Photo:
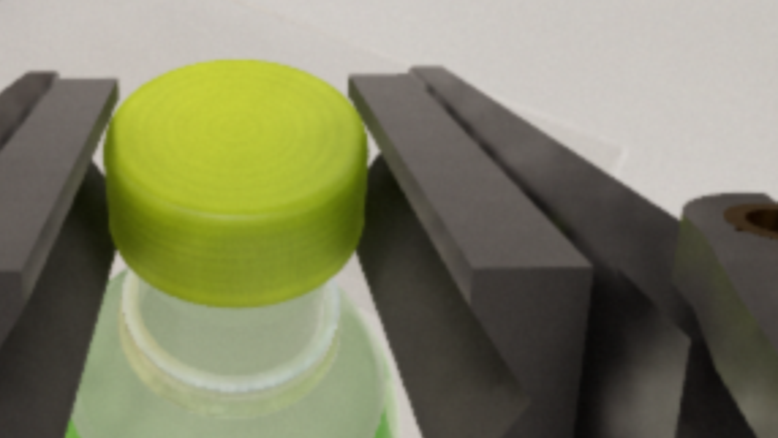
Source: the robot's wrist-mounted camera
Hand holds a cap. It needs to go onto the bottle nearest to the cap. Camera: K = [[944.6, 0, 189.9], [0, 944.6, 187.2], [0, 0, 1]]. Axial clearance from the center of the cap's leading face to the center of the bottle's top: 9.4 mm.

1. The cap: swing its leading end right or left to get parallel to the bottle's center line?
left

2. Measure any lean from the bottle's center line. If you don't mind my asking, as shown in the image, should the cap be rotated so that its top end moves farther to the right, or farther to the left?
Its top end should move 4° farther to the right.

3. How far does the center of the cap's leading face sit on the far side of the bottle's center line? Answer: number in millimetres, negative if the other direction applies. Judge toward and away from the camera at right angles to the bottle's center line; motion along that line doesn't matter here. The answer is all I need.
-2.7

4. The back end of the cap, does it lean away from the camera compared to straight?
Yes

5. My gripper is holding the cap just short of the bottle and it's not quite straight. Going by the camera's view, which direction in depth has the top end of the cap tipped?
Away from the camera

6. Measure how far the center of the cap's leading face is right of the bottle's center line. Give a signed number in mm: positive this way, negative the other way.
-0.3
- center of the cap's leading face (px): (235, 212)
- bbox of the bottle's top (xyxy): [136, 172, 333, 326]
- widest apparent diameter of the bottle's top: 198 px
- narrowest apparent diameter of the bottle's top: 153 px
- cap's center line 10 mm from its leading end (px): (235, 148)
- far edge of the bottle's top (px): (241, 171)
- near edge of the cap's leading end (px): (226, 308)
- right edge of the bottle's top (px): (334, 252)
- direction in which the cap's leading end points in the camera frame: [0.04, 0.74, 0.67]
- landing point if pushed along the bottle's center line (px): (231, 260)
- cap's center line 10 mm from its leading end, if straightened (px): (240, 154)
